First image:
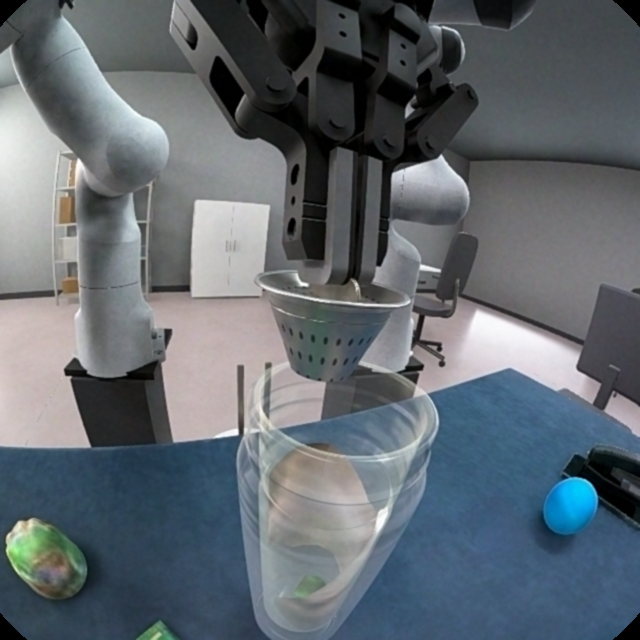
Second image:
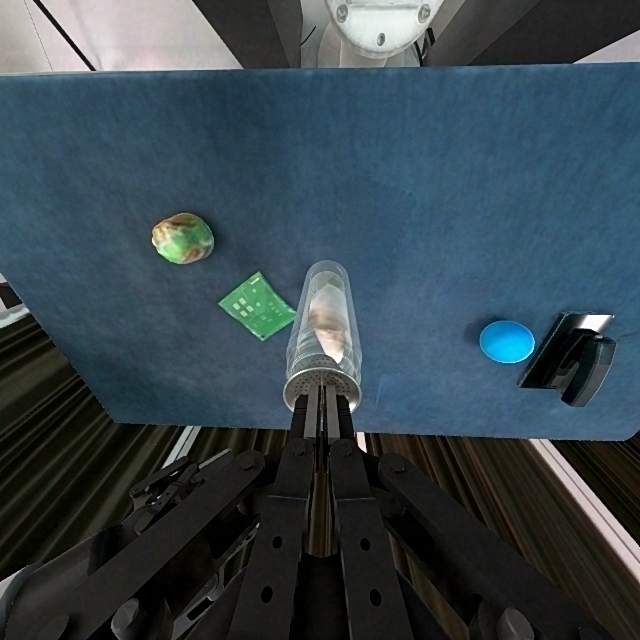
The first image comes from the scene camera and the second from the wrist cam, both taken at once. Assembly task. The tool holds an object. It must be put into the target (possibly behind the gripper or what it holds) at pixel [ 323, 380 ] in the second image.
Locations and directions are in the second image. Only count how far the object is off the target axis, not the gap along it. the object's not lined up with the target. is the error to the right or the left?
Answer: to the left

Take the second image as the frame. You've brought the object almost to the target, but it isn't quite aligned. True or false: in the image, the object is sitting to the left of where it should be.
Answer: True

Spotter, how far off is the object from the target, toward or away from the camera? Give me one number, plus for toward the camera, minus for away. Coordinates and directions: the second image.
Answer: +15.6 mm
